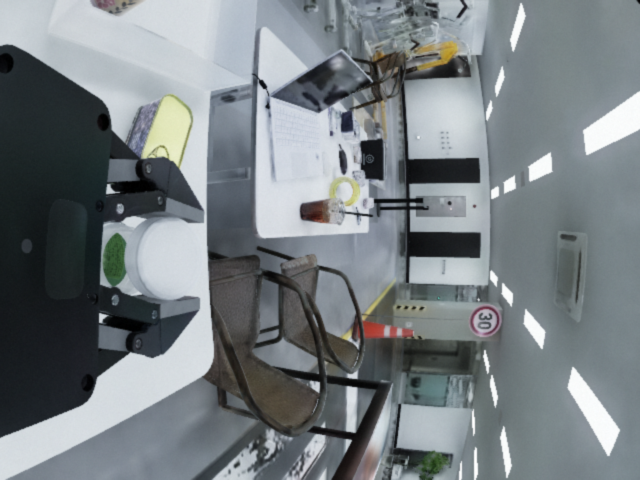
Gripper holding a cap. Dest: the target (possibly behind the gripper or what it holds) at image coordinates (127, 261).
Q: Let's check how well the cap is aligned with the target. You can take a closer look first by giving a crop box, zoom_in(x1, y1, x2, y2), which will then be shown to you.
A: zoom_in(80, 190, 240, 350)
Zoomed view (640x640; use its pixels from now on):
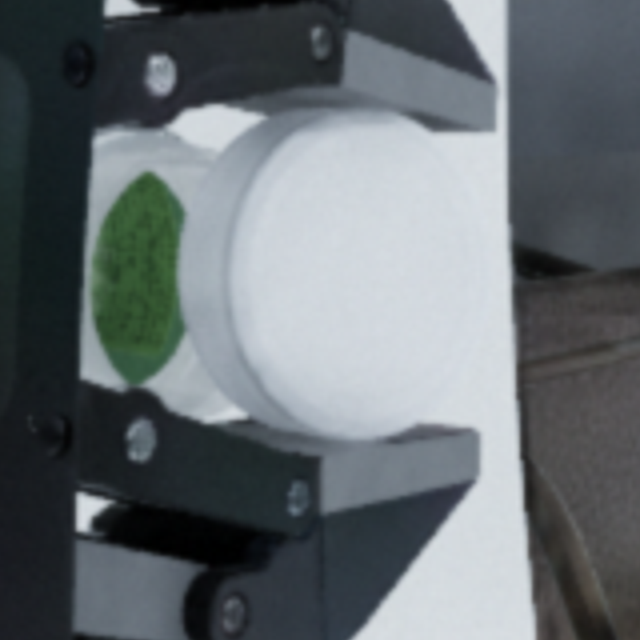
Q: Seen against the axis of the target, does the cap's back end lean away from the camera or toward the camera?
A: Toward
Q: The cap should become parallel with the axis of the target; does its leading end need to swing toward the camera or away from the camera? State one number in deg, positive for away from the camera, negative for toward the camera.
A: -8
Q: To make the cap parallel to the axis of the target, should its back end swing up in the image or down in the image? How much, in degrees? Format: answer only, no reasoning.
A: 0 degrees
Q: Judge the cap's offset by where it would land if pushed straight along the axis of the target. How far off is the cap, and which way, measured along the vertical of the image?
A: 3 mm toward the top
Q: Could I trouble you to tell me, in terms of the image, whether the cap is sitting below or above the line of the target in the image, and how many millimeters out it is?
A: Above, 3 mm
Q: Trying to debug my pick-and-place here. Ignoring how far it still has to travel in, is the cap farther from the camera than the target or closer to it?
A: Farther
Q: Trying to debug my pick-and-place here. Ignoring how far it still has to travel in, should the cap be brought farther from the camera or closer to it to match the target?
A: Closer
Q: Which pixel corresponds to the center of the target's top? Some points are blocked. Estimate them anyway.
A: (191, 284)
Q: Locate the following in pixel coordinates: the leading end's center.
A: (317, 271)
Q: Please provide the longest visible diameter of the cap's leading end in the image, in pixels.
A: 325 px
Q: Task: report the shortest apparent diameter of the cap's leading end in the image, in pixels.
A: 263 px
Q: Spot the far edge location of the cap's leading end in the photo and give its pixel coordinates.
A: (441, 281)
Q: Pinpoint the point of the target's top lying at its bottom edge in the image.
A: (185, 423)
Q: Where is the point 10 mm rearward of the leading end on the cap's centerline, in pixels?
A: (362, 274)
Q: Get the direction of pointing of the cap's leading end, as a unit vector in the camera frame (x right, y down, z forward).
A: [-0.87, 0.00, 0.49]
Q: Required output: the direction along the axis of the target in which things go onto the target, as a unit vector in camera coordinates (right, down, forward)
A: [-0.93, -0.01, 0.36]
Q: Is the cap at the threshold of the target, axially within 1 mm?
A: No
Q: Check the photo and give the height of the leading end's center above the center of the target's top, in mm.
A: 18 mm
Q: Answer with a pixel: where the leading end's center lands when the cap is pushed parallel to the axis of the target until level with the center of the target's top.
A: (232, 265)
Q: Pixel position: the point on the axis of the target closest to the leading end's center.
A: (275, 292)
